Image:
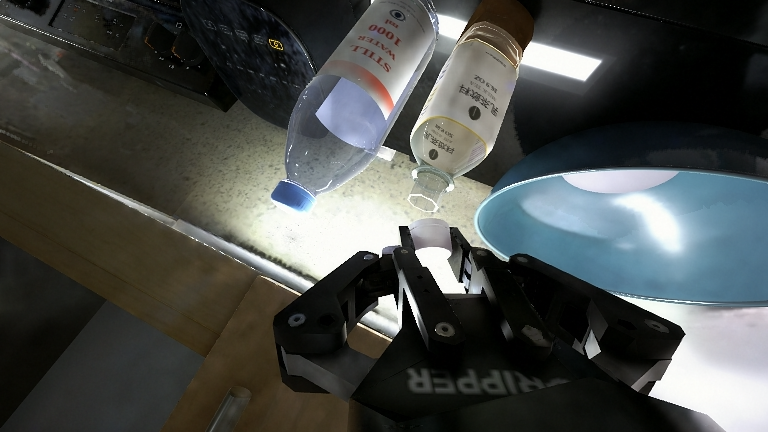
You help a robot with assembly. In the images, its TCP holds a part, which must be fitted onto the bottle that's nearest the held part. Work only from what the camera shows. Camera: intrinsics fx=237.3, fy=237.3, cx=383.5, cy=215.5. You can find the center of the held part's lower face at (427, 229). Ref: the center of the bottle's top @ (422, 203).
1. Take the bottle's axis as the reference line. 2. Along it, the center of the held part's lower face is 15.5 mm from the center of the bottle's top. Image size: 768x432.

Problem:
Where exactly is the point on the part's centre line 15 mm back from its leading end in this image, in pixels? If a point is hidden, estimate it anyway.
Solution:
(429, 248)
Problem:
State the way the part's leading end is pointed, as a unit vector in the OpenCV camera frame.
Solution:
[0.01, -0.84, 0.54]
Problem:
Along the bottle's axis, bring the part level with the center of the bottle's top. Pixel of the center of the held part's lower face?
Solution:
(435, 210)
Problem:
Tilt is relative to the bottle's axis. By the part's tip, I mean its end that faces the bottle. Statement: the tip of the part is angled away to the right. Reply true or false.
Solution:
false
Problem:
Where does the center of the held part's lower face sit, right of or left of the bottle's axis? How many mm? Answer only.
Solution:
right, 10.4 mm
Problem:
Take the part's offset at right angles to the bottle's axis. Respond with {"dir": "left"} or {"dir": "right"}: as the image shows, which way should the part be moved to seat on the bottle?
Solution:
{"dir": "left"}
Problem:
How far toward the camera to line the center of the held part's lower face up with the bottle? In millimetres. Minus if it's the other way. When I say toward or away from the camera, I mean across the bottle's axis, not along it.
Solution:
2.6
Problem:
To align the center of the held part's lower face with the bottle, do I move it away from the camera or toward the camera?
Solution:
toward
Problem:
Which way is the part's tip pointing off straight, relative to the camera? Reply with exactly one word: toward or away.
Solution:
away
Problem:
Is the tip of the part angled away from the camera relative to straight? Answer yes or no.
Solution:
yes
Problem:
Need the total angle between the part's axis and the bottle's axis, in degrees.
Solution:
26°
